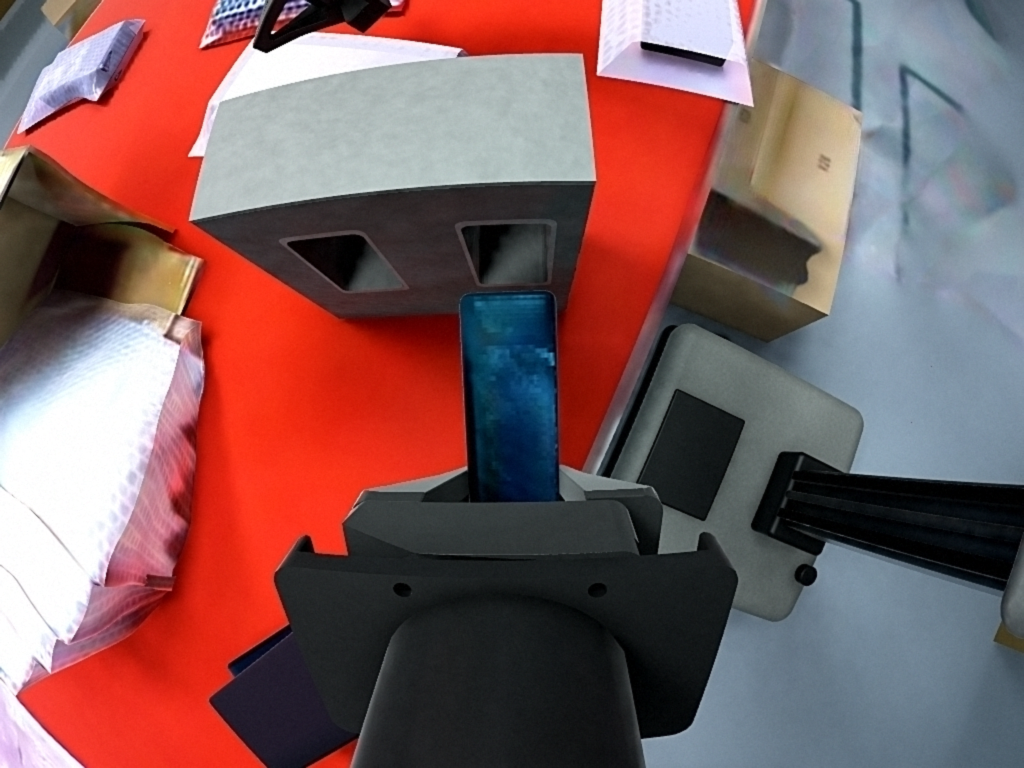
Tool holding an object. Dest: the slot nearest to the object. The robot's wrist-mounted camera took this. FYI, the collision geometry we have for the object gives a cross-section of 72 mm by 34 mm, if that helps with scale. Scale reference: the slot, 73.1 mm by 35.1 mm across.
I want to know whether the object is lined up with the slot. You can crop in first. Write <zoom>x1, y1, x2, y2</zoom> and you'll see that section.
<zoom>300, 80, 770, 550</zoom>
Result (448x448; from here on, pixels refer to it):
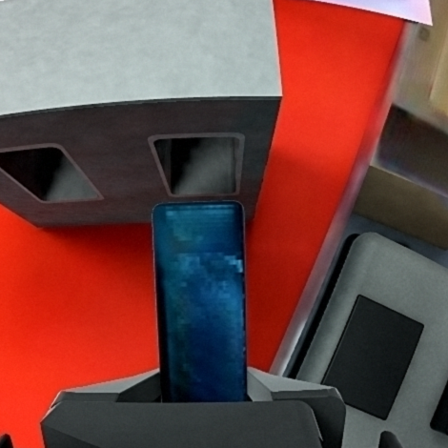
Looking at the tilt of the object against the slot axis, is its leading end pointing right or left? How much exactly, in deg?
Left, 1.2 deg
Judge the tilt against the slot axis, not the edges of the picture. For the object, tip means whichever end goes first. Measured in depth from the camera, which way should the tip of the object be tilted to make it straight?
Away from the camera
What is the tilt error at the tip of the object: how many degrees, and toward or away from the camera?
15.4° toward the camera
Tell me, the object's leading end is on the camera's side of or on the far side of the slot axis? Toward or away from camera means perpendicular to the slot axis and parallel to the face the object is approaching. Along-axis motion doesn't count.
Camera's side
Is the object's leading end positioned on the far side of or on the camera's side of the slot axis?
Camera's side
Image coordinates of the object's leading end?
[200, 203]
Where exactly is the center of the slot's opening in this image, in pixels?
[200, 170]
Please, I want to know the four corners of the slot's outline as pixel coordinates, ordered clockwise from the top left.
[152, 139], [240, 136], [235, 193], [171, 194]
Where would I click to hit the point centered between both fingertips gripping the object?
[205, 381]
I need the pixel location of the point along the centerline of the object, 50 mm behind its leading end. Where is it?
[204, 316]
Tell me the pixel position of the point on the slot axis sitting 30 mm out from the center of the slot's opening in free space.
[201, 231]
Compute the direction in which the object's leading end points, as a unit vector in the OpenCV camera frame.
[-0.03, -0.99, -0.15]
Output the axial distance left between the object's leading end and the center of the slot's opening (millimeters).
20.6 mm
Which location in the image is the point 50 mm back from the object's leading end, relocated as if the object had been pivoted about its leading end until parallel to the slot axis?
[202, 319]
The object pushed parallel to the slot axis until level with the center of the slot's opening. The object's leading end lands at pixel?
[200, 159]
